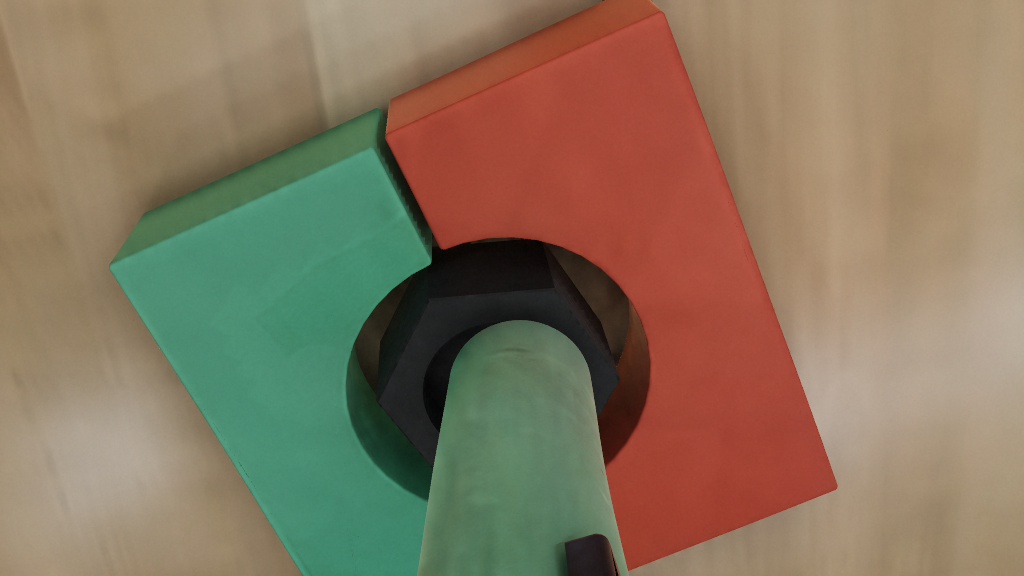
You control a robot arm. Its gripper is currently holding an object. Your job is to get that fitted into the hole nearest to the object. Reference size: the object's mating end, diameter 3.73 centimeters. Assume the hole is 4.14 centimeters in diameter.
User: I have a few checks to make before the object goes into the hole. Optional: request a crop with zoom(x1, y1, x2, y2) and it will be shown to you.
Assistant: zoom(280, 96, 760, 576)
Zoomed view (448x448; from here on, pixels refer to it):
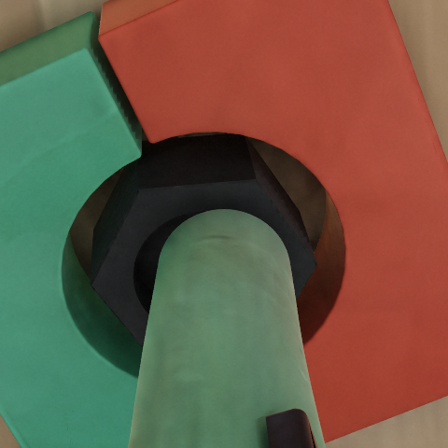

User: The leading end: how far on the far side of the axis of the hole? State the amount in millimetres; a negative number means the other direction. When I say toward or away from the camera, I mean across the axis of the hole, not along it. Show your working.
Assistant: Leading end at (224, 270), hole at (204, 275)
Gap along the axis ≈ 10.5 mm
Pushed straight in, it lands at (221, 253)
Its miss has a component of 19.3 px nearer to the camera
Scale that way ≈ 3.03 px/mm
Offset = 19.3 / 3.03 = 6.4 mm
Answer: -6.4

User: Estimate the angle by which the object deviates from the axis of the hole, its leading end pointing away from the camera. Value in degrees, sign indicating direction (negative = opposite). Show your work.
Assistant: If it were straight, the object would be seen about 29° from end-on
It's seen about 21° from end-on
Its back end leans 29 - 21 = 8° nearer to the camera, so its leading end points further from the camera
Answer: 8

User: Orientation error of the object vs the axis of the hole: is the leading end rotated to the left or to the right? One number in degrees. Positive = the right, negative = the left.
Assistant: 3

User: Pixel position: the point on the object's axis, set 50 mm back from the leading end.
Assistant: (224, 346)

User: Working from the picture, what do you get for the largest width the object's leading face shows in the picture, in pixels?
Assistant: 132 px

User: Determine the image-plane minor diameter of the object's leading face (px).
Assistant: 123 px

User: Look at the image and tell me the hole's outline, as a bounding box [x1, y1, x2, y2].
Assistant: [133, 211, 274, 336]

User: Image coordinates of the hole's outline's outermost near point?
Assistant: (194, 212)

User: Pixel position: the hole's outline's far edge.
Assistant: (213, 335)

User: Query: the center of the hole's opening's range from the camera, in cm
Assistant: 31.4 cm
